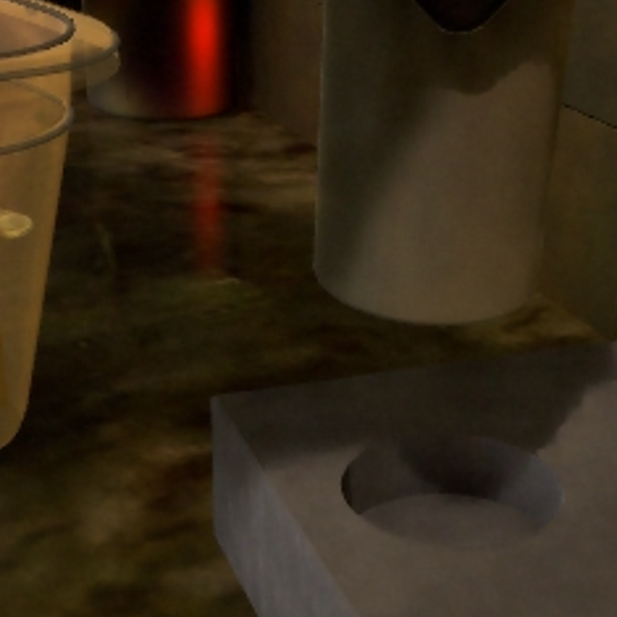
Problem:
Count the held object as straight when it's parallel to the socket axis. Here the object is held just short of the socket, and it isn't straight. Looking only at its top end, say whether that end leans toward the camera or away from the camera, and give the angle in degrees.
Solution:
Toward the camera, 4°

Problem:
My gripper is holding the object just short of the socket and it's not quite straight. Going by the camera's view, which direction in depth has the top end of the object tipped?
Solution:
Toward the camera

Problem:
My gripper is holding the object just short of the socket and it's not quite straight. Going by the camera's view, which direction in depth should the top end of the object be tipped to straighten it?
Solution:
Away from the camera

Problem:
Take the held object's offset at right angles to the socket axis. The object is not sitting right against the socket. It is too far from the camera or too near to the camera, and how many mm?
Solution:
Too near to the camera, by 3.2 mm.

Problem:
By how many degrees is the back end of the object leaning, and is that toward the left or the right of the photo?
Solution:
2°, toward the right.

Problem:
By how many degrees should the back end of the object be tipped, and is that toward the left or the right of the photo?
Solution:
2°, toward the left.

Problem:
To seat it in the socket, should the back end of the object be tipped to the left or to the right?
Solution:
left

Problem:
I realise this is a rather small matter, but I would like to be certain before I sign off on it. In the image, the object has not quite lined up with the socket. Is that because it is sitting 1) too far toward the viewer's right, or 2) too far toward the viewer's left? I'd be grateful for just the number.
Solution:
2

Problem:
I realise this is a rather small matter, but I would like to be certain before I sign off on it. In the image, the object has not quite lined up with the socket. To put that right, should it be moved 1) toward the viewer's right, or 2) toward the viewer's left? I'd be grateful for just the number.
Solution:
1
